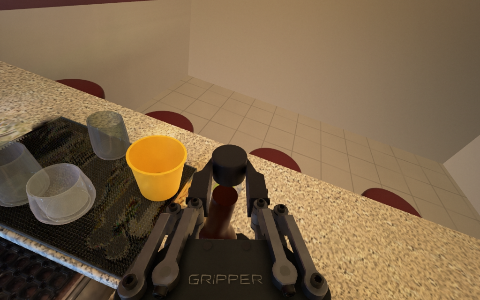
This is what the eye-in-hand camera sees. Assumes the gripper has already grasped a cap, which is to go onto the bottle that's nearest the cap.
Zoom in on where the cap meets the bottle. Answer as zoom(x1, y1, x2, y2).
zoom(170, 150, 270, 250)
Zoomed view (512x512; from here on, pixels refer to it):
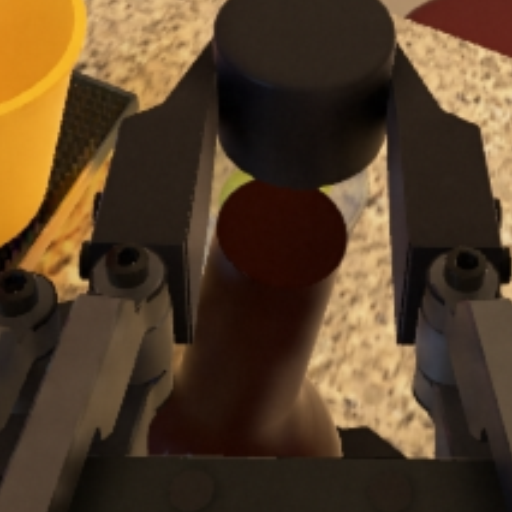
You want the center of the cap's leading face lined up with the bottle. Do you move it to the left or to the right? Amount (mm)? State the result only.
Right, 2.1 mm
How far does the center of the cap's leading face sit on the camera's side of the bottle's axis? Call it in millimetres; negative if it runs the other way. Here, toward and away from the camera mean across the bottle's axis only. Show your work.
Bottom at (301, 124), bottle at (283, 227)
Gap along the axis ≈ 37.3 mm
Pushed straight on, it lands at (269, 241)
Its miss has a component of 17.2 px nearer to the camera
Scale that way ≈ 4.02 px/mm
Offset = 17.2 / 4.02 = 4.3 mm
Answer: 4.3
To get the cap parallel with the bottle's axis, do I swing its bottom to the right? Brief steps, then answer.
Bottom at (301, 124)
20 mm back along its center line: (304, 41)
If it were straight, that would be at (322, 47)
The difference has a component of 19.4 px to the left
At about 5.87 px/mm, that's 19.4 / 5.87 = 3.3 mm
Its top leans asin(3.3 / 20) = 9° that way, so its bottom points to the right
Answer: No
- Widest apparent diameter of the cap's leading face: 169 px
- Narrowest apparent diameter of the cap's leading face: 122 px
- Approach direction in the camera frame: [-0.21, 0.73, 0.65]
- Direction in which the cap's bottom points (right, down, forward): [-0.06, 0.78, 0.62]
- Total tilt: 10 degrees
